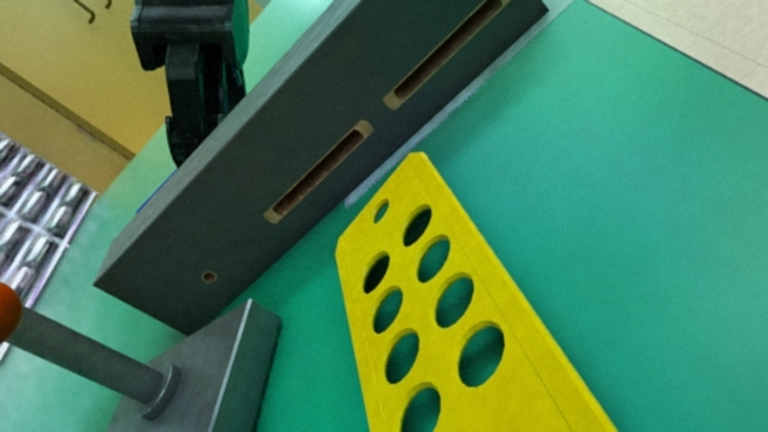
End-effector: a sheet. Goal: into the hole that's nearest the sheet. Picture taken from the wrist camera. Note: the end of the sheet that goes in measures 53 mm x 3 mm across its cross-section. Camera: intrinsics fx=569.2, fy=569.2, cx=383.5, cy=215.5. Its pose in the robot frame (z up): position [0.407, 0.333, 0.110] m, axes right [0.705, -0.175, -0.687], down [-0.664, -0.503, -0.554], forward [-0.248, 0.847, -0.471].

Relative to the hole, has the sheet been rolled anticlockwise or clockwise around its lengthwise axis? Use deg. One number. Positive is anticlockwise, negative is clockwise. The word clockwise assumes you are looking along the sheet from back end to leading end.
6
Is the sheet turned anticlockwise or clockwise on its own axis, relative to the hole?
Anticlockwise
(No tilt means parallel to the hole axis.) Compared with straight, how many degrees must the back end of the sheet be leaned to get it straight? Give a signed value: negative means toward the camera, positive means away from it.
+7°
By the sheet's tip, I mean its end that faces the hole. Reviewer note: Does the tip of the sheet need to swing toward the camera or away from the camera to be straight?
The tip needs to swing 7° toward the camera.
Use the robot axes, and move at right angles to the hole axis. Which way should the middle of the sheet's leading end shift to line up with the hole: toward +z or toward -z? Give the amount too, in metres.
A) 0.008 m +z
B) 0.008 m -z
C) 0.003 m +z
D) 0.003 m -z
A
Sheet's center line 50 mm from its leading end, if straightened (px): x=393, y=279
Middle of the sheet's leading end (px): x=375, y=197
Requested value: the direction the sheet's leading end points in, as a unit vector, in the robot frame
[-0.05, 1.00, -0.05]
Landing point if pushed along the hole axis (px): x=365, y=151
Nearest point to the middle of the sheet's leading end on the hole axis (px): x=319, y=222
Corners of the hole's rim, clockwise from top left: x=270, y=209, x=355, y=127, x=365, y=136, x=281, y=216
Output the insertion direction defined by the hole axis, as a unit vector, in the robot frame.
[0.07, 1.00, 0.00]
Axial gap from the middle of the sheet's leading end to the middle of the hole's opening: 0.040 m
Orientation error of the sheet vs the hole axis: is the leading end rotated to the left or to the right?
Left
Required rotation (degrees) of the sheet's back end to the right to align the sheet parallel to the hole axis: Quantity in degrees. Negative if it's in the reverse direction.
-3
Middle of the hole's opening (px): x=316, y=174
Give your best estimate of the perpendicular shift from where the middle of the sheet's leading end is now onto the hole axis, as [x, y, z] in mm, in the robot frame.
[-23.2, 1.6, 8.5]
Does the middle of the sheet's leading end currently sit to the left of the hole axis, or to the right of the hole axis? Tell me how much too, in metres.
Right, 0.023 m
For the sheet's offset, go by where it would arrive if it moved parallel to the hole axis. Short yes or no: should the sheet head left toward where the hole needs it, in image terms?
Yes
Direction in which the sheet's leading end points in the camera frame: [-0.17, -0.44, 0.88]
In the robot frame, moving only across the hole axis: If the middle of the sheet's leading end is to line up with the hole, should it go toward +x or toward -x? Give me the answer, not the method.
-x
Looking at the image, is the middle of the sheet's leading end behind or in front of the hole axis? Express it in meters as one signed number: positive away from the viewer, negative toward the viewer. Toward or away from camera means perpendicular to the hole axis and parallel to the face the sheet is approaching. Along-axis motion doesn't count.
-0.008
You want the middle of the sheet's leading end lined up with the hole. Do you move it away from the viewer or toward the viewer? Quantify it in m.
Away, 0.008 m
